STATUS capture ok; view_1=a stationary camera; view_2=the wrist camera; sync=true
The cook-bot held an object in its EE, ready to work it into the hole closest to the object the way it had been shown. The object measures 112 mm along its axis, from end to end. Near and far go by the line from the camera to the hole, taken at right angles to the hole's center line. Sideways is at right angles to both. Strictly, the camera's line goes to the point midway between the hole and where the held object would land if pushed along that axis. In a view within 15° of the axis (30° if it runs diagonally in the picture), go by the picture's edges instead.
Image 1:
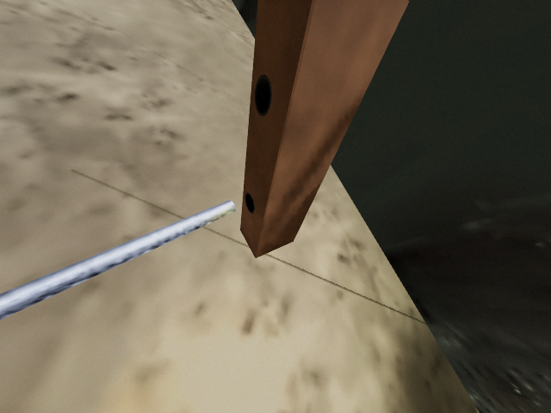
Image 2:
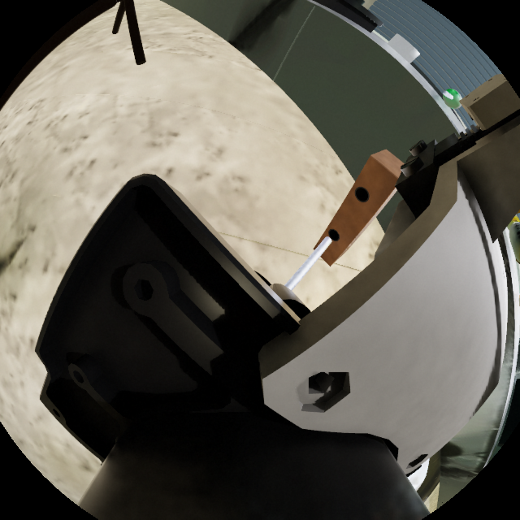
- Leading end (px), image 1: (233, 205)
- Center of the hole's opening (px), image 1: (249, 203)
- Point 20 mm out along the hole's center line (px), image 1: (208, 213)
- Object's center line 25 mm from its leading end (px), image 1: (175, 230)
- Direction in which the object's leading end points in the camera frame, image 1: [0.76, -0.39, 0.52]
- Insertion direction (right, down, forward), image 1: [0.83, -0.24, 0.50]
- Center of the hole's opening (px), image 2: (333, 235)
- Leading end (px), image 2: (328, 239)
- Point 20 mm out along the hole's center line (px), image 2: (318, 247)
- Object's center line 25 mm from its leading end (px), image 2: (311, 261)
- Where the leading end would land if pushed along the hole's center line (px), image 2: (335, 234)
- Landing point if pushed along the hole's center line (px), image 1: (250, 201)

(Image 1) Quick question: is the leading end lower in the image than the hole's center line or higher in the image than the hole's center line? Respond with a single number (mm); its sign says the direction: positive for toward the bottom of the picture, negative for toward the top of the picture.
-1

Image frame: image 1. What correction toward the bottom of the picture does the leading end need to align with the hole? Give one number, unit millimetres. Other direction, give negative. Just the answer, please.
+1

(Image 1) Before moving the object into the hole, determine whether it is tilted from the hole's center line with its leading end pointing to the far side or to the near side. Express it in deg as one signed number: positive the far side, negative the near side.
+3

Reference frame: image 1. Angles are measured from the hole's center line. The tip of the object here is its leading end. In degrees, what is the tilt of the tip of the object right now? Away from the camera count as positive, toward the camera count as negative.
+3°

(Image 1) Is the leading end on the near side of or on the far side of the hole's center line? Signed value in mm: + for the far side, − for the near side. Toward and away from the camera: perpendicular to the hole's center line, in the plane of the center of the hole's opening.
-1

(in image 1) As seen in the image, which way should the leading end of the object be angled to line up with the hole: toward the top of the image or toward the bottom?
bottom

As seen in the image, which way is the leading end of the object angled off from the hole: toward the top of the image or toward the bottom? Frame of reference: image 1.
top
